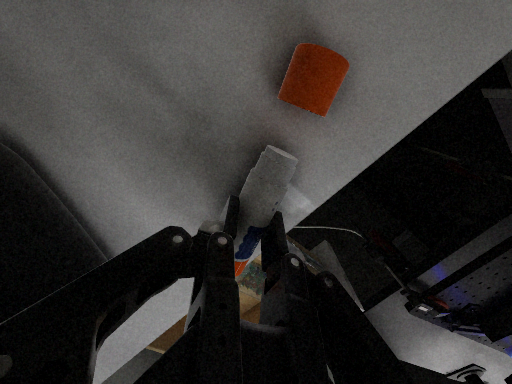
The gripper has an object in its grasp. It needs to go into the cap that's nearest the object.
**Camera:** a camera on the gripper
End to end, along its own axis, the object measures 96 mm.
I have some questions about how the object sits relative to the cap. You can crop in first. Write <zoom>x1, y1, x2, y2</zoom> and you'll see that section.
<zoom>150, 70, 340, 260</zoom>
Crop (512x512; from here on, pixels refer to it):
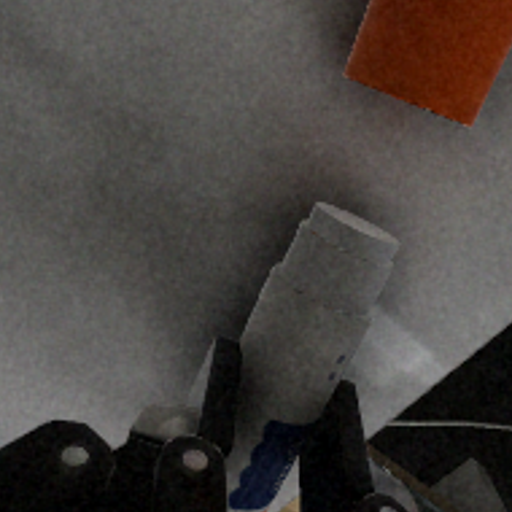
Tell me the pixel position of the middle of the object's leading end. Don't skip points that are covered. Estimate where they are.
(358, 223)
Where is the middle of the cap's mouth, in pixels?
(406, 101)
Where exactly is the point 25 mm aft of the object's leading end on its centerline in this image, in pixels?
(311, 316)
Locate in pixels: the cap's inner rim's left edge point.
(349, 78)
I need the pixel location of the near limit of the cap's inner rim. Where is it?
(406, 100)
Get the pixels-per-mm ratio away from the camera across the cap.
0.1
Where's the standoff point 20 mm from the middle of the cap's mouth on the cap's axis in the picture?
(365, 197)
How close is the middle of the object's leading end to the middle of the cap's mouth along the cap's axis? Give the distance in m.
0.0263 m
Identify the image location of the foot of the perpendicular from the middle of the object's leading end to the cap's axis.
(353, 224)
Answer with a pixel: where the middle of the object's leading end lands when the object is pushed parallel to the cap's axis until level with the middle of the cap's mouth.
(410, 103)
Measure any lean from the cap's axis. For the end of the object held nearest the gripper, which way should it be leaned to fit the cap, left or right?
right
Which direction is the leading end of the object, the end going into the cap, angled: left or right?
right
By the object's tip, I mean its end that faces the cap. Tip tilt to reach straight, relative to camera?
5° toward the camera.
